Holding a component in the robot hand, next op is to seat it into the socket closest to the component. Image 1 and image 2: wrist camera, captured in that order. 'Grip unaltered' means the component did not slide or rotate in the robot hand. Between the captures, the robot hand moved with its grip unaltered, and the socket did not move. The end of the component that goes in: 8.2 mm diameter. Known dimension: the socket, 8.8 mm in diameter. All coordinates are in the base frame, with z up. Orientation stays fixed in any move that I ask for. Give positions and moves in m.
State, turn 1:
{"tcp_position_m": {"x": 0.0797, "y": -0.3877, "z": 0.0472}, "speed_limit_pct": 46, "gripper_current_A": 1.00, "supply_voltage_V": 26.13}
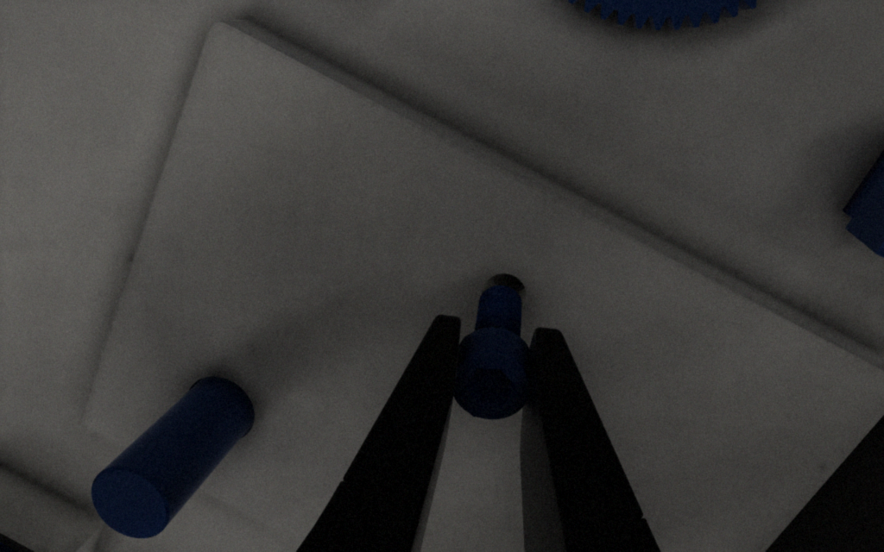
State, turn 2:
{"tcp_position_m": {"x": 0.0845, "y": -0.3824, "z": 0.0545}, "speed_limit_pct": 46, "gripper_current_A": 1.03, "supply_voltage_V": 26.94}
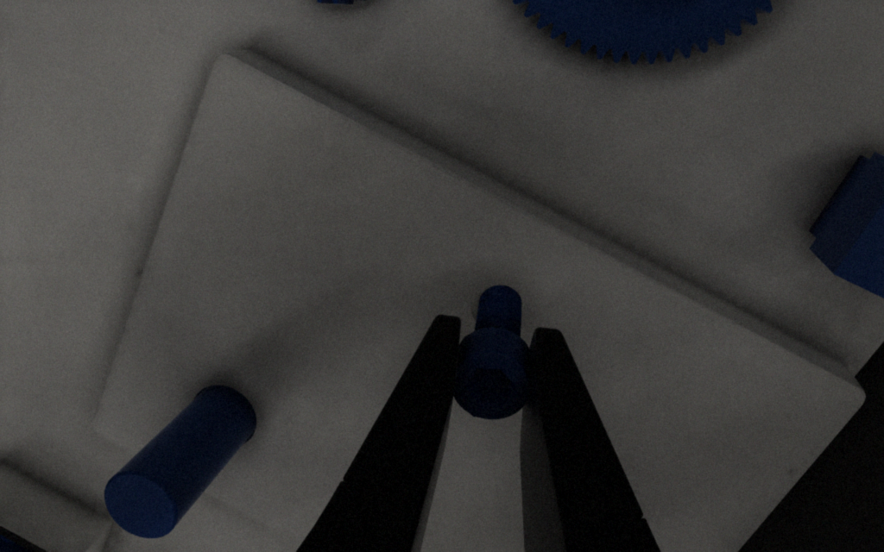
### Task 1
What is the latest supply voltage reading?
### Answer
26.94 V
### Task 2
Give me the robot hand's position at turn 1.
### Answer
{"x": 0.0797, "y": -0.3877, "z": 0.0472}
